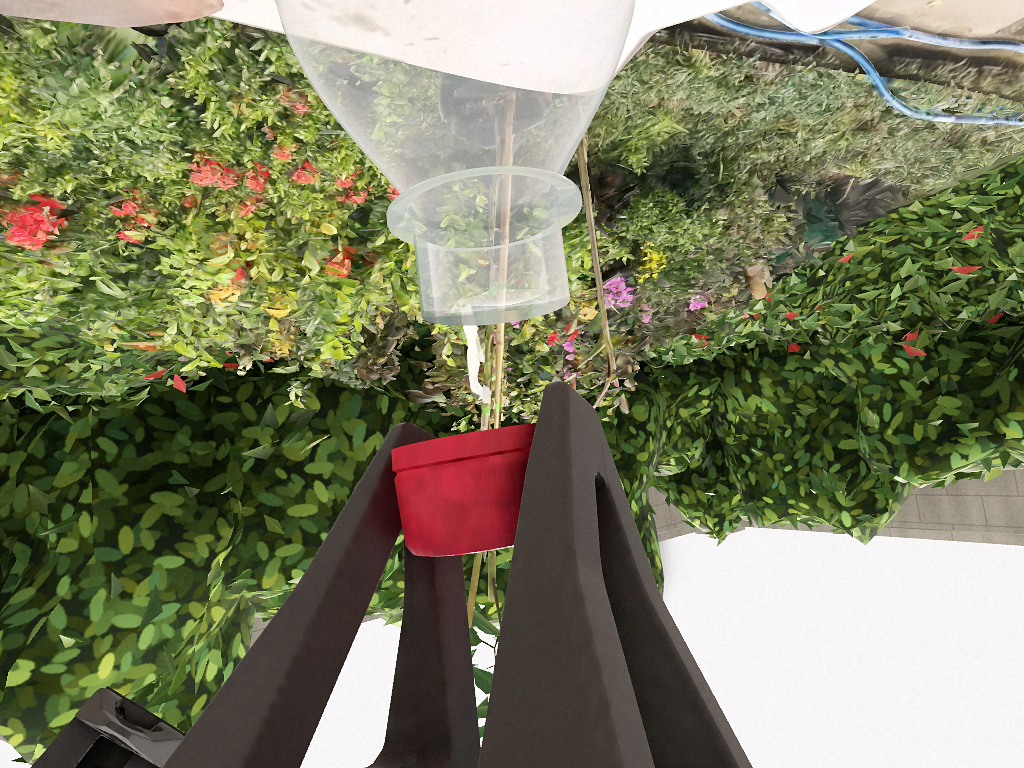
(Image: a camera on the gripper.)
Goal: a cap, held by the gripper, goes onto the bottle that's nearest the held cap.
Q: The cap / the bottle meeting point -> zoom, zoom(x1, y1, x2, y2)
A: zoom(280, 270, 640, 630)
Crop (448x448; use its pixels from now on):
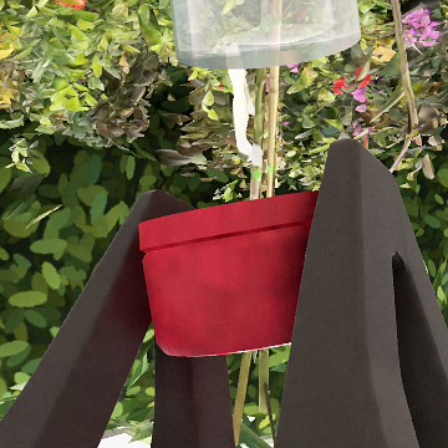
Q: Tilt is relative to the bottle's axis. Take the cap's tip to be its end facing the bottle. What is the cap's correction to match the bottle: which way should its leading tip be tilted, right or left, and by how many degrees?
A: Right, 2.7 degrees
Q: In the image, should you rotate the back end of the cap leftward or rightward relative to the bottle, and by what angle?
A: Leftward, 2.7°
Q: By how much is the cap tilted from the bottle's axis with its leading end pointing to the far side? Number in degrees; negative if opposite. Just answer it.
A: 2.2
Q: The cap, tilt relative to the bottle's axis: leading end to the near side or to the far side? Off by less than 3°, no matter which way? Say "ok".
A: ok
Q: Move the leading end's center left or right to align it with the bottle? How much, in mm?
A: 5.1 mm right
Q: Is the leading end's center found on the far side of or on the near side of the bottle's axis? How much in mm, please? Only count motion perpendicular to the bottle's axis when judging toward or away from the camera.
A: 8.2 mm to the far side
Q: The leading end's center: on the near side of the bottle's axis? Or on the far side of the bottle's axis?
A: Far side
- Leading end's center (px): (250, 206)
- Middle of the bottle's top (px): (269, 48)
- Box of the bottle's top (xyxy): [175, 22, 361, 69]
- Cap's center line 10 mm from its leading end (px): (261, 276)
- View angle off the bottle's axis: 77.4°
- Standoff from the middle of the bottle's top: 20.7 mm
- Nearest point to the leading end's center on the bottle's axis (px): (287, 201)
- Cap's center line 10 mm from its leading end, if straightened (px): (258, 277)
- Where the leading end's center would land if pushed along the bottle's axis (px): (234, 65)
